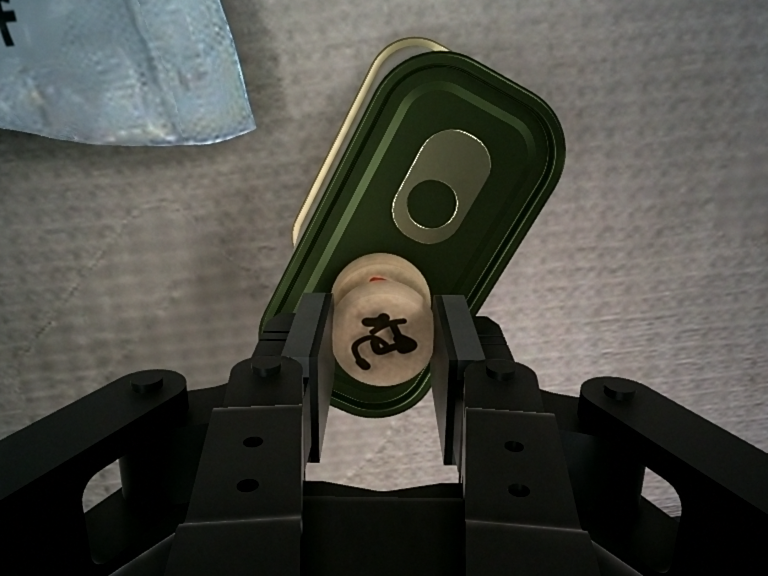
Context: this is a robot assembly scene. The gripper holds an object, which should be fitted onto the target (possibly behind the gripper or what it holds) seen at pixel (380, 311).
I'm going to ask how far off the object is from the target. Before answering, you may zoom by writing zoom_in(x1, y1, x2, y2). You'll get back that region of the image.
zoom_in(270, 250, 460, 440)
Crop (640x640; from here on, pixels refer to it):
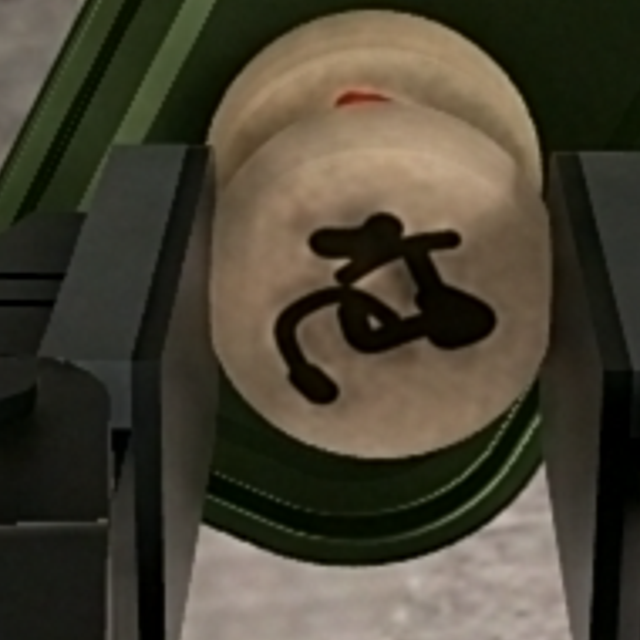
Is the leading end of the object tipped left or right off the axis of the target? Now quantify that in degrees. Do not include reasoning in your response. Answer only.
1° right
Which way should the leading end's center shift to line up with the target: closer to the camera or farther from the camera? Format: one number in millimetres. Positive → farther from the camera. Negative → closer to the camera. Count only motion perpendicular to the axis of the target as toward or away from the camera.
-2
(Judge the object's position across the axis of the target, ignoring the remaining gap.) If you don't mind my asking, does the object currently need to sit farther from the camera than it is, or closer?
closer
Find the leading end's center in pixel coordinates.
(380, 248)
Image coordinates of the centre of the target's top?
(373, 205)
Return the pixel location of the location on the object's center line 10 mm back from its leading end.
(380, 313)
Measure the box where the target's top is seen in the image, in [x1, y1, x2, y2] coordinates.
[211, 52, 536, 349]
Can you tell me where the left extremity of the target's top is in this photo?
(209, 214)
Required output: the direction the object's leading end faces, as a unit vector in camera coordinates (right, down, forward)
[0.00, -0.39, 0.92]
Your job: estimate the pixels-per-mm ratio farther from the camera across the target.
12.8
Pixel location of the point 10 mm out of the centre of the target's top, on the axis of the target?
(376, 265)
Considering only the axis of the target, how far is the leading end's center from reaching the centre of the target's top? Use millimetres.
3 mm
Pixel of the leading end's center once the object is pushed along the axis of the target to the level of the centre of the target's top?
(379, 232)
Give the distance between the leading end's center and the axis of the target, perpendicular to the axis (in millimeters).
2
